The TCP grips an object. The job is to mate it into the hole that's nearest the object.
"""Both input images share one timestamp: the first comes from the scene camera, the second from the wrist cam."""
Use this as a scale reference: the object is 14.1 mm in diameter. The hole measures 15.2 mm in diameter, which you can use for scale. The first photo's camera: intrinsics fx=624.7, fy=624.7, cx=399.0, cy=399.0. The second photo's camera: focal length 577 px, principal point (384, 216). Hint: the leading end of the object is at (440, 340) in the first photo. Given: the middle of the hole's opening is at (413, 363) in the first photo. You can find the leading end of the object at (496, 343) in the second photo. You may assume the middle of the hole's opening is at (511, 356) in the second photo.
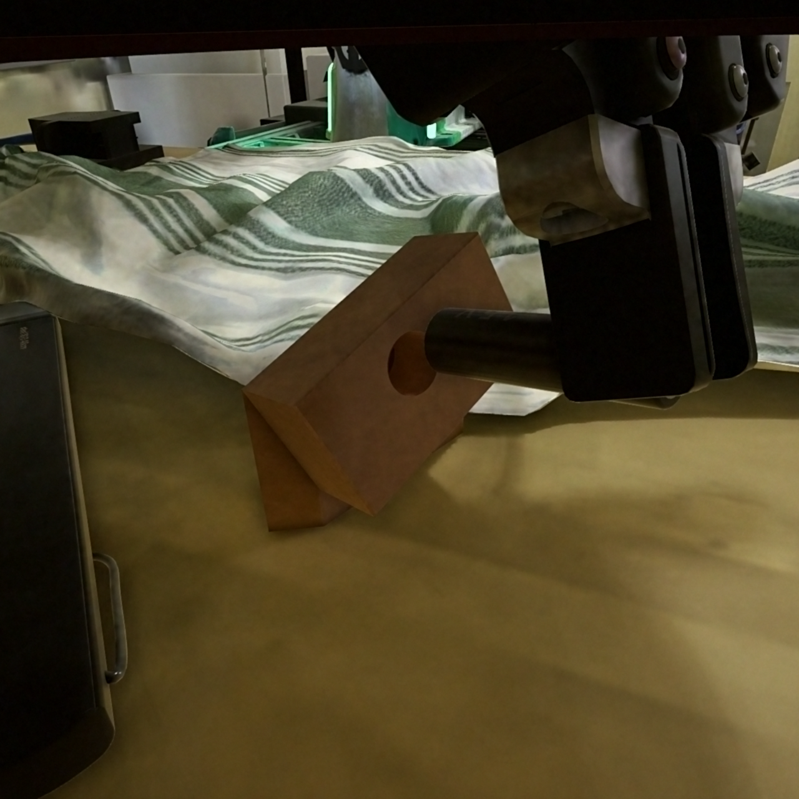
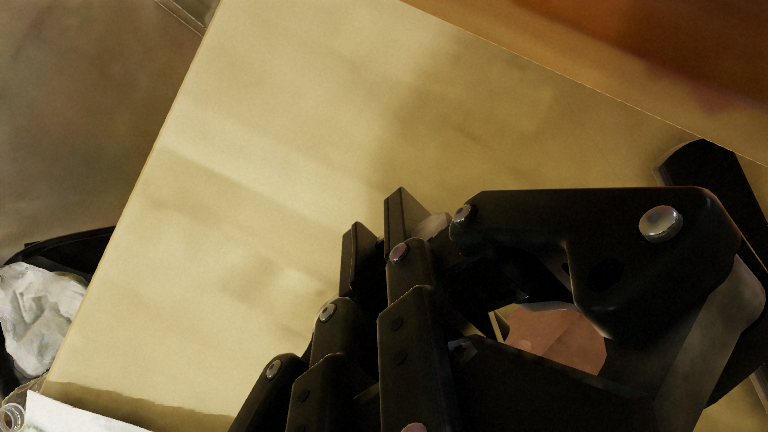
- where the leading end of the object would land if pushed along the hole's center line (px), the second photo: (514, 366)
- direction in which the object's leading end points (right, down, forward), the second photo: [0.69, 0.72, 0.13]
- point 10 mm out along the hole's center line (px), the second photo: (494, 334)
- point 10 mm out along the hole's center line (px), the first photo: (442, 369)
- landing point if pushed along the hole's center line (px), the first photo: (411, 336)
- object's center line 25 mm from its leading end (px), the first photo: (539, 351)
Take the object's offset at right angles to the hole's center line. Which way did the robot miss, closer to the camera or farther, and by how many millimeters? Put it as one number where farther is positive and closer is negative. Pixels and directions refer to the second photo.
-6.2 mm
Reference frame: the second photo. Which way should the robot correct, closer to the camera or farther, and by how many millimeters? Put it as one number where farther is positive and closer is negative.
+6.2 mm
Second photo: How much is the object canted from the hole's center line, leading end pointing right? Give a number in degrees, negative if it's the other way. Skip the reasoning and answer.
5
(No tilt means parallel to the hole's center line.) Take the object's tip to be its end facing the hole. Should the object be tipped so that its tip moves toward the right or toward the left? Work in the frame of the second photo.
Its tip should move toward the left.
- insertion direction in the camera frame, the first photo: [-0.62, -0.16, 0.77]
